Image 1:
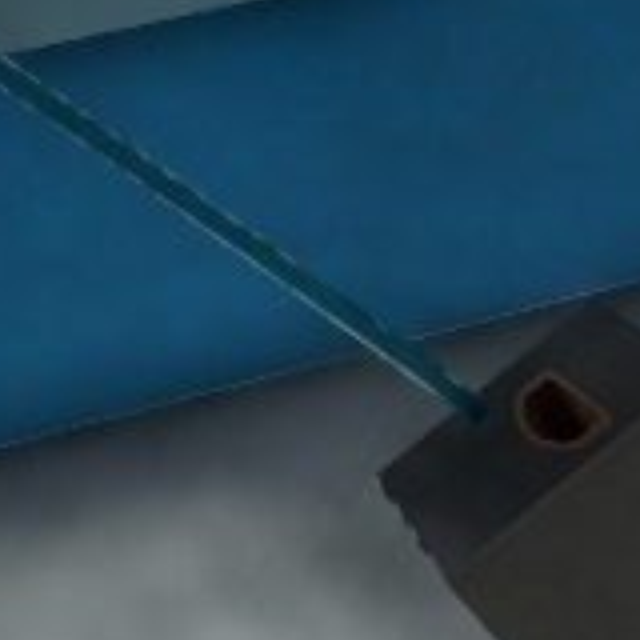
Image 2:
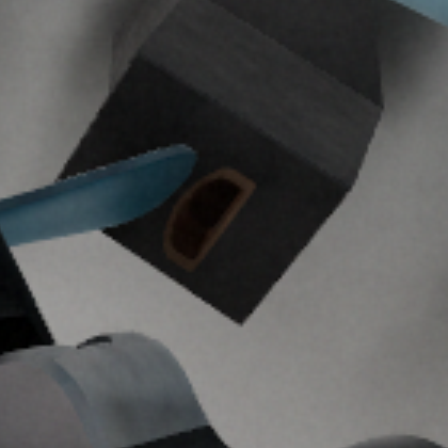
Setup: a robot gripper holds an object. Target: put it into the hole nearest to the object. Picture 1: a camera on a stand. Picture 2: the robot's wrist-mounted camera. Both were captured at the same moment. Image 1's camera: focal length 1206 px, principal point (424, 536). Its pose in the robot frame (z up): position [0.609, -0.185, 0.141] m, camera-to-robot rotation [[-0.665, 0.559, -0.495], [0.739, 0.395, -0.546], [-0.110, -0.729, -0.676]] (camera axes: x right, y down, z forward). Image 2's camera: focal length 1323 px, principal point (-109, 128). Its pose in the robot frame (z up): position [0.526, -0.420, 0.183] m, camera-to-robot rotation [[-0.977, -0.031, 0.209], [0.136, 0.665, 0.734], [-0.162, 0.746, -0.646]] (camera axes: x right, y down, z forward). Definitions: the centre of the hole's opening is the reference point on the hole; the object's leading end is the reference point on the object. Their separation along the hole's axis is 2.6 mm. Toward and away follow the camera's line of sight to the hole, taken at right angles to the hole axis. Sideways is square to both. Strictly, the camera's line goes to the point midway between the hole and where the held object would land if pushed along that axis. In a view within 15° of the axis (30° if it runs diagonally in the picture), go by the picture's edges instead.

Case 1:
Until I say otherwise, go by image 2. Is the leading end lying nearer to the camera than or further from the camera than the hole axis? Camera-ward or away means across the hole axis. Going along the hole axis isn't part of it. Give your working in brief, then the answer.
Image 2: leading end at (182, 171), hole at (201, 215)
Image 1: leading end at (482, 414), hole at (553, 414)
Let g be the gap along the axis, d the offset away from image 2's camera, and s the offset to the right in image 2
s ≈ -5.8 mm
In image 2 it looks -4.3 mm out along the axis: 0.51 g + 0.86 d + 0.02 s = -4.3
In image 1 it looks 4.9 mm out along the axis: 0.87 g - 0.49 d + 0.09 s = 4.9
Solving: g = 2.6 mm, d = -6.4 mm
So: Nearer
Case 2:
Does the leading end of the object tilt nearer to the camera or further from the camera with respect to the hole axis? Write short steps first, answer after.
Leading end at (182, 171)
30 mm back along its center line: (82, 194)
If it were straight, that would be at (120, 265)
The difference has a component of 33.2 px nearer to the camera
At about 6.39 px/mm, that's 33.2 / 6.39 = 5.2 mm
Its back end leans asin(5.2 / 30) = 10° that way, so its leading end points further from the camera
So: Further
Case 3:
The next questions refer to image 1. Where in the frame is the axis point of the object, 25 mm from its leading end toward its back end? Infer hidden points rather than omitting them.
(307, 299)
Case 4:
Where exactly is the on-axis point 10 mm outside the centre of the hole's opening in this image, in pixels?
(508, 351)
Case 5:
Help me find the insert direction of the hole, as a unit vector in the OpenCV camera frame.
[0.56, 0.66, 0.50]
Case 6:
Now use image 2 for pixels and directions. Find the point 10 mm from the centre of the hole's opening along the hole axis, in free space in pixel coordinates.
(183, 245)
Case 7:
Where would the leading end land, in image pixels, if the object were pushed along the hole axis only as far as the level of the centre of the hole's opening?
(186, 164)
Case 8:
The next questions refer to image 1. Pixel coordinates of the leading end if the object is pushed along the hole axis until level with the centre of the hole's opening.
(494, 429)
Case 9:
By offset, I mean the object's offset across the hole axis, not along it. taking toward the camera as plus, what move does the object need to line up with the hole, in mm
+5.5 mm
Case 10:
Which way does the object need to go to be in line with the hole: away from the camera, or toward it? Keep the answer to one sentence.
It needs to go toward the camera.
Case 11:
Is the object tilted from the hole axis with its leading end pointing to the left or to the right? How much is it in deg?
19 deg right
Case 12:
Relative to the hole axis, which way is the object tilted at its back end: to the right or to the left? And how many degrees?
19 deg left
